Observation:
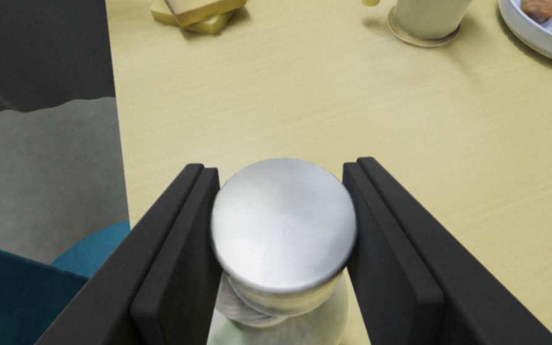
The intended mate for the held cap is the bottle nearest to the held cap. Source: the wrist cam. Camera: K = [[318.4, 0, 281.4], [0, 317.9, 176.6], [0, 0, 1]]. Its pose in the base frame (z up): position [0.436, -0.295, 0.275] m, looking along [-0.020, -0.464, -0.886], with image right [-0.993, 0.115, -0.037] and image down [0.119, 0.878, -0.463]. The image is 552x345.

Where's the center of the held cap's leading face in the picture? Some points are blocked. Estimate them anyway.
[284, 255]

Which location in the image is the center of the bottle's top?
[253, 264]

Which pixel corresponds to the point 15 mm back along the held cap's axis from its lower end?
[283, 230]

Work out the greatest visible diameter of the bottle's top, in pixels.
111

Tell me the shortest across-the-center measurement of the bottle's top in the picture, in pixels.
105

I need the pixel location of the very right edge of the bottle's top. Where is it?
[308, 263]

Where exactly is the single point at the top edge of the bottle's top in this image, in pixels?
[255, 213]

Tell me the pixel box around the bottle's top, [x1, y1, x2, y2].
[200, 213, 307, 323]

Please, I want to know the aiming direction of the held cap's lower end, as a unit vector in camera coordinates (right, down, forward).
[0.02, 0.55, 0.83]

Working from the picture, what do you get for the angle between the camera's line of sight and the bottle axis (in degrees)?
14

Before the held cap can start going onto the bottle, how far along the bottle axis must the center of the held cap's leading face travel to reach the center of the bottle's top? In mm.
Unclear when looking along the axis: probably 0 to 5 mm. A look from the side would help.

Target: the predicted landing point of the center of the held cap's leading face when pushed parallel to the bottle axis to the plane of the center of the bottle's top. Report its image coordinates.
[284, 257]

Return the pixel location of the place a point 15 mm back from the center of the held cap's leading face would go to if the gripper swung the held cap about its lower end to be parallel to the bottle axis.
[281, 237]

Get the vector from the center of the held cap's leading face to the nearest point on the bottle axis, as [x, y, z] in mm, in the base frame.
[7.8, 0.8, 0.0]

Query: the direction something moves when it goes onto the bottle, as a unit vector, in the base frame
[0.00, 0.00, -1.00]

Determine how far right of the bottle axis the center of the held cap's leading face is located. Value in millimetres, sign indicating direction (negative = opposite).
7.7

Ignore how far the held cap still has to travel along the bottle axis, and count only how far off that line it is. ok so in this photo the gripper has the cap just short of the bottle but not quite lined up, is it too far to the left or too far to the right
too far to the right

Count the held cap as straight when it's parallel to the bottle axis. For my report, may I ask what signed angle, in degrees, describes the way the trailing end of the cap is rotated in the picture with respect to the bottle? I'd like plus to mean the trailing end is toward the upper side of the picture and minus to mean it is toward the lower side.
+6°

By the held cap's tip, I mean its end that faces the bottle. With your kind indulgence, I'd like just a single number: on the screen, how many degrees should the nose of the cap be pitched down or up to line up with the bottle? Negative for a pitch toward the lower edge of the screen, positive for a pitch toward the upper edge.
+6°

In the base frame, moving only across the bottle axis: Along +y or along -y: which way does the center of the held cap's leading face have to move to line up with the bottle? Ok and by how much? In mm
0.8 mm +y

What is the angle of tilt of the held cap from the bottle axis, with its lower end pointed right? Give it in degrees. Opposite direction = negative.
-1

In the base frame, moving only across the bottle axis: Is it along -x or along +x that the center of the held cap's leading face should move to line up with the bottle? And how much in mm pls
7.8 mm +x

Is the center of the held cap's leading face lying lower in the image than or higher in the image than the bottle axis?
Higher

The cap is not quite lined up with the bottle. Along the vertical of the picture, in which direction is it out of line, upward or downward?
Upward

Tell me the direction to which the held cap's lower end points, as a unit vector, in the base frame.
[0.03, 0.10, -0.99]
